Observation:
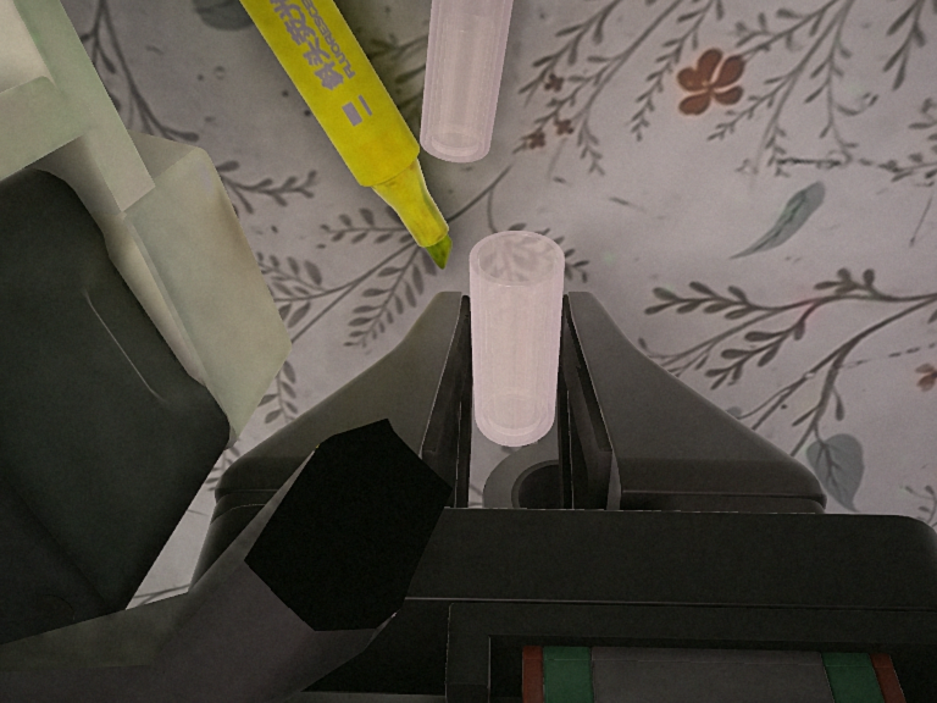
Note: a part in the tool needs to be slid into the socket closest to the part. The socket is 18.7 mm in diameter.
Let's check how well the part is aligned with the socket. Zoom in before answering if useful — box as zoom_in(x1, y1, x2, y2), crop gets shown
zoom_in(290, 100, 760, 570)
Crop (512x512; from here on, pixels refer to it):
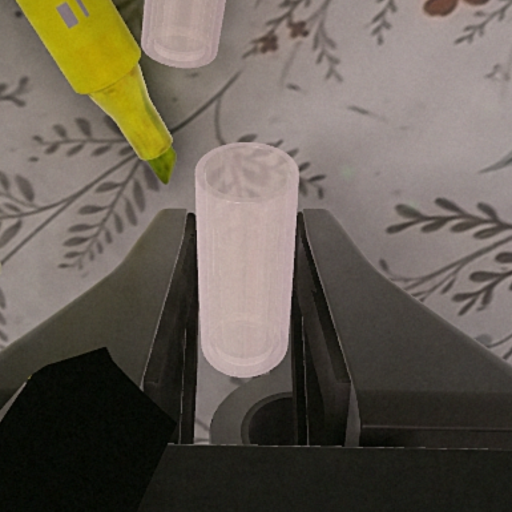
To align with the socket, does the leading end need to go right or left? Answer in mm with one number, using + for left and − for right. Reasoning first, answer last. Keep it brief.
Leading end at [244, 346], socket at [299, 433]
Gap along the axis ≈ 20.9 mm
Pushed straight in, it lands at [243, 430]
Its miss has a component of 56.7 px left
Scale that way ≈ 5.51 px/mm
Offset = 56.7 / 5.51 = 10.3 mm
Answer: -10.3
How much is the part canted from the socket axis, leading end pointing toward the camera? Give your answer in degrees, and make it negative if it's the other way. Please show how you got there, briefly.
If it were straight, the part would be seen about 47° from end-on
It's seen about 44° from end-on
Its rear end leans 47 - 44 = 3° toward the camera, so its leading end points away from the camera
Answer: -3
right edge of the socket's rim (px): [352, 436]
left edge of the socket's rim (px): [247, 430]
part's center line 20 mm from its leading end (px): [245, 256]
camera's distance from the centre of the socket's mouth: 18.7 cm
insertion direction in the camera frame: [0.02, 0.78, 0.62]
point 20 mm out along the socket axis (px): [304, 352]
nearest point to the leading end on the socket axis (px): [304, 348]
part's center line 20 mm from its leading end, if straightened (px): [245, 252]
